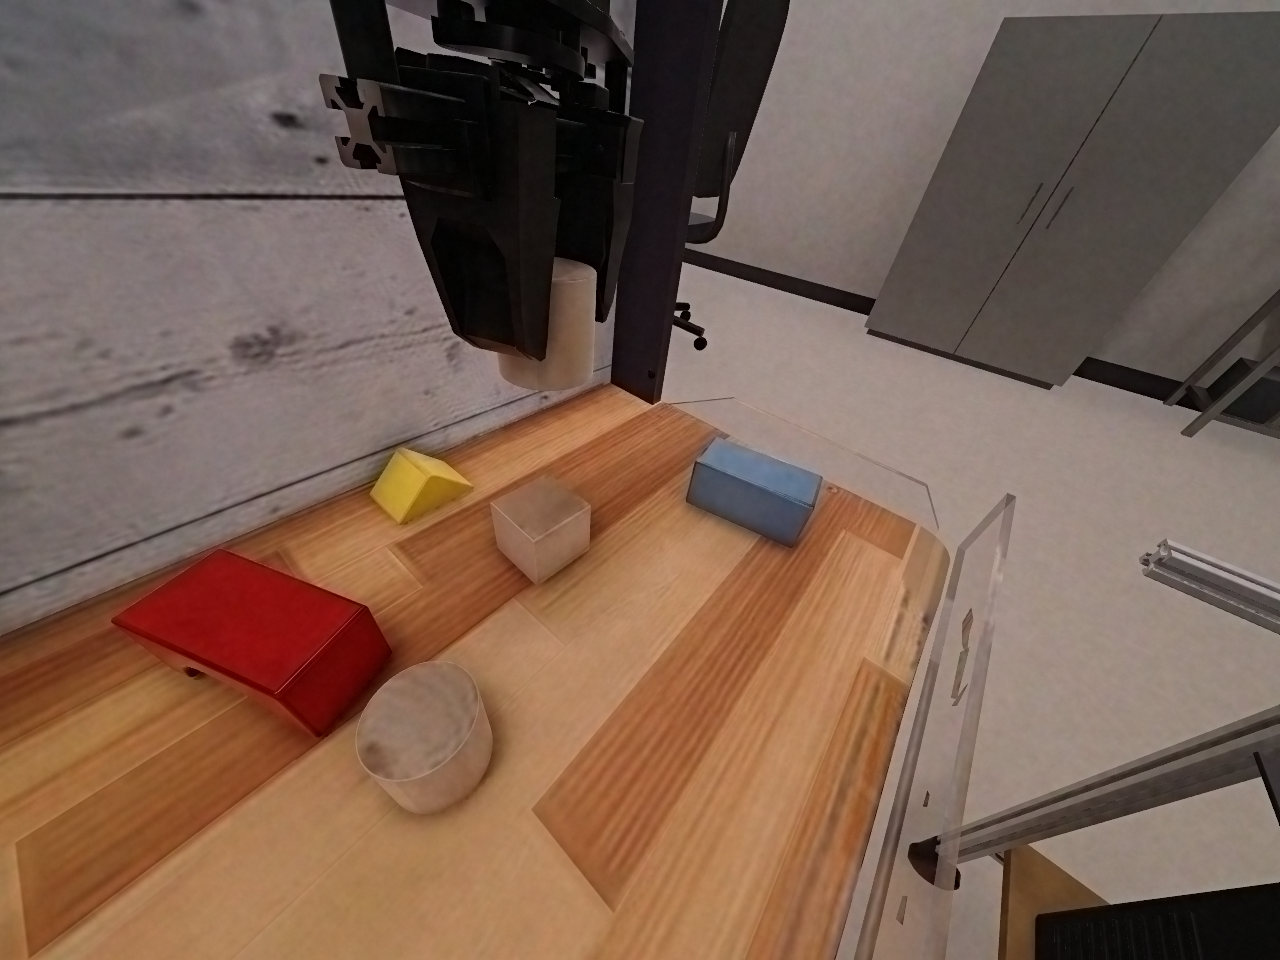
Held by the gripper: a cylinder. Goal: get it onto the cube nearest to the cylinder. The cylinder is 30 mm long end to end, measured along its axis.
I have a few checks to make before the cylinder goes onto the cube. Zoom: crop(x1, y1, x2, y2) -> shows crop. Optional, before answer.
crop(440, 320, 760, 640)
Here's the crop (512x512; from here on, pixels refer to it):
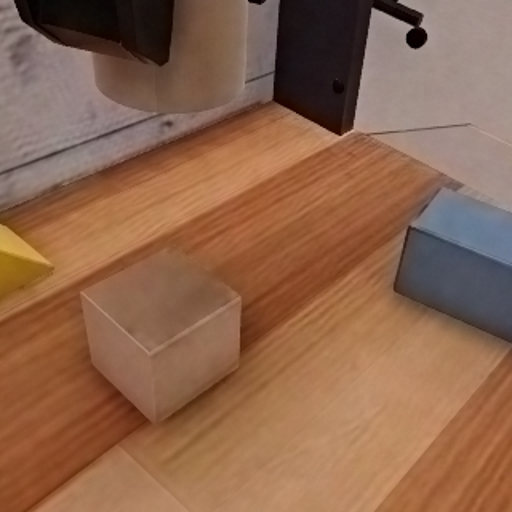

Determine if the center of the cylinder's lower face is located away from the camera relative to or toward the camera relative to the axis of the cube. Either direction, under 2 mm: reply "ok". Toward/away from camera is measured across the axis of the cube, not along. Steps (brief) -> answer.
Bottom at (171, 80), cube at (161, 292)
Gap along the axis ≈ 60.7 mm
Pushed straight on, it lands at (179, 301)
Its miss has a component of 10.2 px toward the camera
Scale that way ≈ 2.66 px/mm
Offset = 10.2 / 2.66 = 3.8 mm
=> toward

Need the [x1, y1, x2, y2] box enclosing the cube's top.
[77, 242, 243, 353]

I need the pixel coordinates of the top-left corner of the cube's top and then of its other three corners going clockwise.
(77, 289), (172, 242), (243, 295), (148, 353)

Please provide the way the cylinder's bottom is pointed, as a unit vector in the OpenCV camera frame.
[-0.11, 0.77, 0.63]
